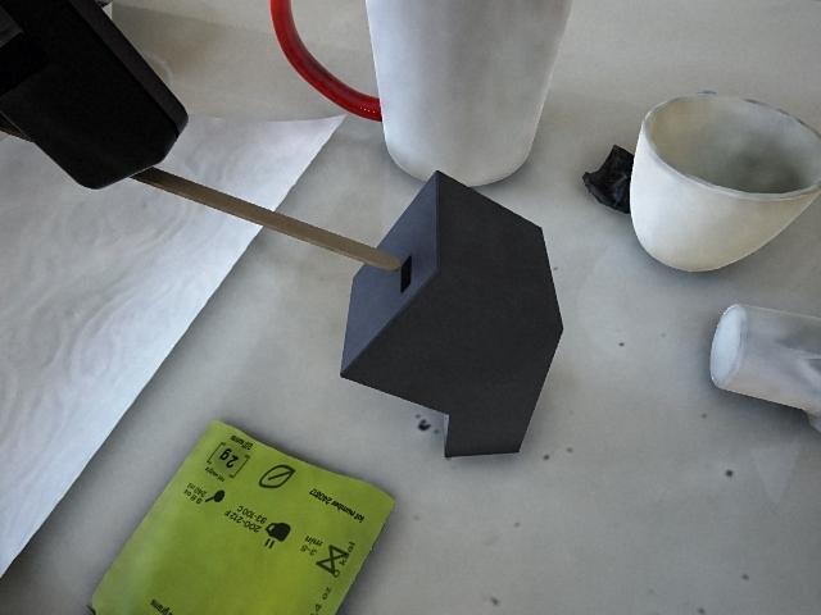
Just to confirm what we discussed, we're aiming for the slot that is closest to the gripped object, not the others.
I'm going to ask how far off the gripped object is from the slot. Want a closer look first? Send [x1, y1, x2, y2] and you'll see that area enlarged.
[280, 170, 450, 340]
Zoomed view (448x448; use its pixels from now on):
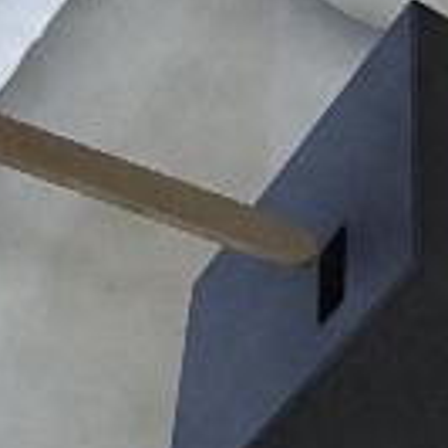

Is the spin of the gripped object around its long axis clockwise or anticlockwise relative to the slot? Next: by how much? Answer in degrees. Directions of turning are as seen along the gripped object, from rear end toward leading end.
Anticlockwise, 8 degrees

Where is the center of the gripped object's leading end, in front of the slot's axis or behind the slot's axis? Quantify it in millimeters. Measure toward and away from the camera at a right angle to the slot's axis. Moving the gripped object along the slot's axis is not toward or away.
Behind, 3.0 mm

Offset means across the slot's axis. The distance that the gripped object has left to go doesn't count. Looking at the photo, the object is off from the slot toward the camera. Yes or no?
No

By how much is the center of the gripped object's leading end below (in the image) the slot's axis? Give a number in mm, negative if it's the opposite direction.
-1.1

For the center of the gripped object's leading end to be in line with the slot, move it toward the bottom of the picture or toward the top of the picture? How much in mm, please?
Down, 1.1 mm

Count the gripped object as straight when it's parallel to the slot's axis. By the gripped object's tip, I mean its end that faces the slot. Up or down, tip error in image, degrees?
Up 4°

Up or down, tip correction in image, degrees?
Down 4°

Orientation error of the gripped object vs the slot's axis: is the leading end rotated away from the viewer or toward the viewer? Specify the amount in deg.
Toward, 9 degrees

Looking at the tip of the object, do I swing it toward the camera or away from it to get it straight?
Away

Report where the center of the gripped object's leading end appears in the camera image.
x=313, y=253

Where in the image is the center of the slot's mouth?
x=331, y=275

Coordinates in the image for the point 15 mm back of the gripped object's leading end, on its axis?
x=147, y=191

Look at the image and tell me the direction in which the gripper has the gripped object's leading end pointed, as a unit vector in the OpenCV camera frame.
[0.92, 0.32, 0.22]

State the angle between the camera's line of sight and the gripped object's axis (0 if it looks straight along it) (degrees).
80 degrees

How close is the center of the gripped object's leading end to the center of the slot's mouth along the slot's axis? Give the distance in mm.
1.2 mm

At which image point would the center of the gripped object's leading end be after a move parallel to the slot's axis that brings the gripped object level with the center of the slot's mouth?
x=325, y=258

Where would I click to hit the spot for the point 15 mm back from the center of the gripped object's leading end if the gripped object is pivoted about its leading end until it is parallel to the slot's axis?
x=156, y=180

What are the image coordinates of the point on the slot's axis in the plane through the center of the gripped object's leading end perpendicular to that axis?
x=318, y=269

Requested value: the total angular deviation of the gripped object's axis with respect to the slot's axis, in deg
10 degrees

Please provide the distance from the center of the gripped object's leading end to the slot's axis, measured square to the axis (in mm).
3.2 mm
